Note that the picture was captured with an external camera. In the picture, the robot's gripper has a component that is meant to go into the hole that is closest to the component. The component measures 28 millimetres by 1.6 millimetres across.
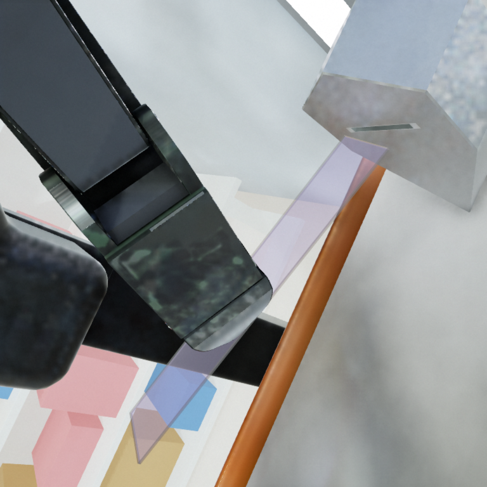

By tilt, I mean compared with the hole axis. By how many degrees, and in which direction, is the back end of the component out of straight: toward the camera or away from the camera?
7°, away from the camera
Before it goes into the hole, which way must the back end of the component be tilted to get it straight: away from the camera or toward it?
The back end must be tilted 7° toward the camera.
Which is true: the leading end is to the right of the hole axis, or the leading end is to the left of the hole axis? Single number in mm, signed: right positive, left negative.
-3
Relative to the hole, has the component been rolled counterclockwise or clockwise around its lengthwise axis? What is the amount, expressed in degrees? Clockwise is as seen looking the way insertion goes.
Counterclockwise, 1°
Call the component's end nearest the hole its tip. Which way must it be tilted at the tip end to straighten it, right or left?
left
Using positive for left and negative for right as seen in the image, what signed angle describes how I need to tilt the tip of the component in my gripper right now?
14°
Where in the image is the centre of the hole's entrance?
(379, 128)
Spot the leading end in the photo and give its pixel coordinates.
(365, 142)
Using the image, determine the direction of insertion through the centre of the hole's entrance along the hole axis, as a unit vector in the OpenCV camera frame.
[0.43, -0.90, 0.05]
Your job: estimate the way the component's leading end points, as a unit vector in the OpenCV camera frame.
[0.61, -0.79, -0.11]
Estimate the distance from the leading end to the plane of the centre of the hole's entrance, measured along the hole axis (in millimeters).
7 mm
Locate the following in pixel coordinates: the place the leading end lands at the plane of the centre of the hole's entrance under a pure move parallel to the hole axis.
(373, 125)
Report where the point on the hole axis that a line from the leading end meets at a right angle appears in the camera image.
(372, 144)
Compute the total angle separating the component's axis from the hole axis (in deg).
15°
